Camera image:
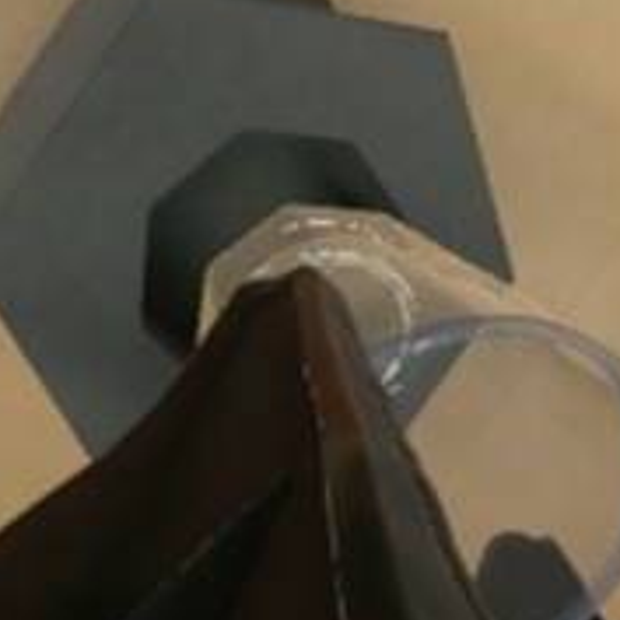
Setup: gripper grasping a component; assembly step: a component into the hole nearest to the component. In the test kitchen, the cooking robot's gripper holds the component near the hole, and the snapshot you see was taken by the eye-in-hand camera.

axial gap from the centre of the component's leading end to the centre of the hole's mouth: 7.2 mm
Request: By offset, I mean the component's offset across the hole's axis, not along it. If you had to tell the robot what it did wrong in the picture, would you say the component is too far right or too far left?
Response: I'd say it's too far right.
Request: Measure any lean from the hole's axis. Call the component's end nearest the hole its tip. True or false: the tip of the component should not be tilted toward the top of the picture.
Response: True
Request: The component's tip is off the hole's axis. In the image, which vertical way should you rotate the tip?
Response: Down
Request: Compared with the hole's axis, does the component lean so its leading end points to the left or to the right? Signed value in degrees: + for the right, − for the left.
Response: +7
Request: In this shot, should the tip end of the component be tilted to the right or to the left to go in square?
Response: It should be tilted to the left.
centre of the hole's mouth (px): (281, 272)
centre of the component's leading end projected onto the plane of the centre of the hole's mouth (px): (301, 304)
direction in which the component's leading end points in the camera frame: [-0.33, -0.45, 0.83]
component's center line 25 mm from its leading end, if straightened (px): (367, 361)
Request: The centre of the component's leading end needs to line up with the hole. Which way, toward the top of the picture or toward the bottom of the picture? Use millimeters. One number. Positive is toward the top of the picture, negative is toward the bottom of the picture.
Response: +7.5
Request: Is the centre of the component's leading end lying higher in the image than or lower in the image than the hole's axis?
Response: lower
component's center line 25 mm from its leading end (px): (352, 373)
